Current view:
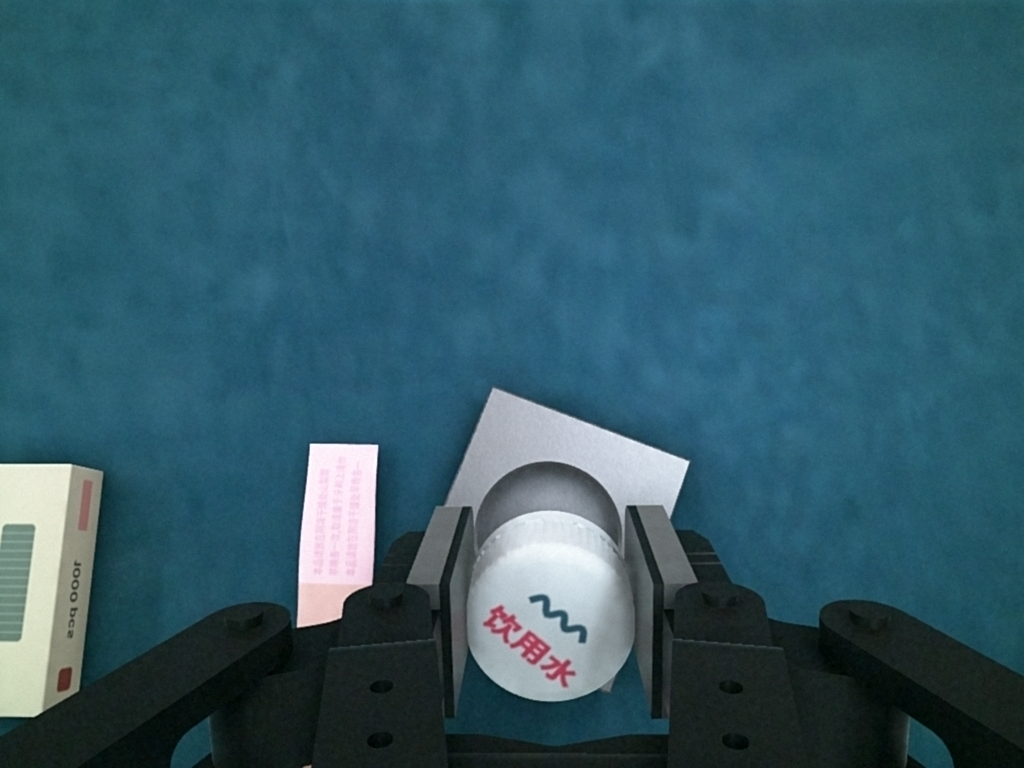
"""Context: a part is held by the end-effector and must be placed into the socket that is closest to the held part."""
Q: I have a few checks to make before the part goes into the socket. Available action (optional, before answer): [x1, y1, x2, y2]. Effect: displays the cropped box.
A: [340, 298, 810, 768]
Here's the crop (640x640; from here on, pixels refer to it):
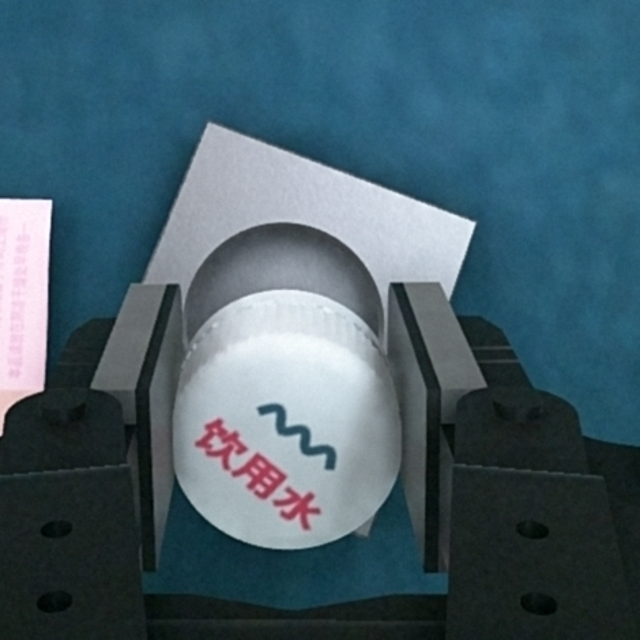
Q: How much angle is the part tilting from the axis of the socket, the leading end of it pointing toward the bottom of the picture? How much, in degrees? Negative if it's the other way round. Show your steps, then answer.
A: Leading end at [285, 391]
10 mm back along its center line: [285, 424]
If it were straight, that would be at [286, 392]
The difference has a component of 32.0 px toward the bottom of the picture
At about 7.71 px/mm, that's 32.0 / 7.71 = 4.2 mm
Its tail end leans asin(4.2 / 10) = 25° that way, so its leading end points toward the top of the picture
=> -25
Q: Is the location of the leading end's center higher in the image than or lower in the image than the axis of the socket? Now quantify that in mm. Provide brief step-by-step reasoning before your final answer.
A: Leading end at [285, 391], socket at [283, 322]
Gap along the axis ≈ 18.0 mm
Pushed straight in, it lands at [283, 389]
Its miss has a component of 66.3 px toward the bottom of the picture
Scale that way ≈ 6.44 px/mm
Offset = 66.3 / 6.44 = 10.3 mm
=> Lower, 10.3 mm
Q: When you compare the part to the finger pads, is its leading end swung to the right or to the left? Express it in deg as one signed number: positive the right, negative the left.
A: 0
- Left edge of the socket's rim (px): [182, 323]
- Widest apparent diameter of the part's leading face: 215 px
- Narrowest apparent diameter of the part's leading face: 198 px
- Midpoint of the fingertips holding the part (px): [285, 367]
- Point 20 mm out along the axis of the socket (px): [285, 317]
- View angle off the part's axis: 26°
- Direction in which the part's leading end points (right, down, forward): [0.04, -0.21, 0.98]
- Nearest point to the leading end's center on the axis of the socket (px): [285, 318]
